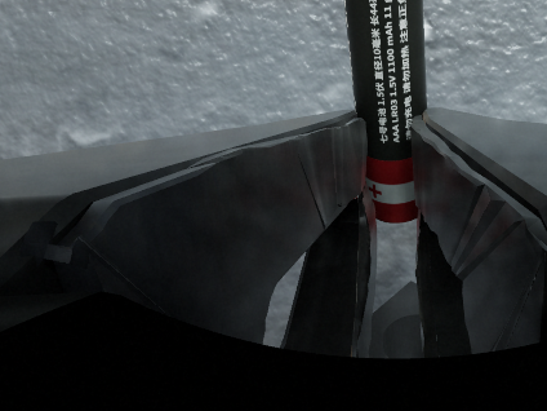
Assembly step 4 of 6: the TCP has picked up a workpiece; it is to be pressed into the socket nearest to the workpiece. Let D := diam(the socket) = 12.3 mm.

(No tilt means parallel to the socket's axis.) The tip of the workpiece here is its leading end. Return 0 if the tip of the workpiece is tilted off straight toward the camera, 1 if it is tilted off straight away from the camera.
1
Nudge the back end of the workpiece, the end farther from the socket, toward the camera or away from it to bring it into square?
Away from it
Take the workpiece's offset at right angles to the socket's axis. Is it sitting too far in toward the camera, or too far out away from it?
Too far in toward the camera
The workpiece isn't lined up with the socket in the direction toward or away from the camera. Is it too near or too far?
Too near
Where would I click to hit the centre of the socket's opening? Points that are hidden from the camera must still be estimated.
x=416, y=339
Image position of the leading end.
x=398, y=209
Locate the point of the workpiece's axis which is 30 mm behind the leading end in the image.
x=385, y=29
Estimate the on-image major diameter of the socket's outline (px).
71 px
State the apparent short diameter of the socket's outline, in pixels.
52 px
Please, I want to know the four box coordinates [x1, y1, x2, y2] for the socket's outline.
[381, 314, 452, 367]
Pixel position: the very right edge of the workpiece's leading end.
x=430, y=206
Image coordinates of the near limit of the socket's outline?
x=418, y=367
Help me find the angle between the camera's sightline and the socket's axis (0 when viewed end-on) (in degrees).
47 degrees
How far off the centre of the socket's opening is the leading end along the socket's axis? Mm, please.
27.7 mm
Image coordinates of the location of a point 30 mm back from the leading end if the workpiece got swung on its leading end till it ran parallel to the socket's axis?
x=387, y=20
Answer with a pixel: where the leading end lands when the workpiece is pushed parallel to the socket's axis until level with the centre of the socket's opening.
x=406, y=349
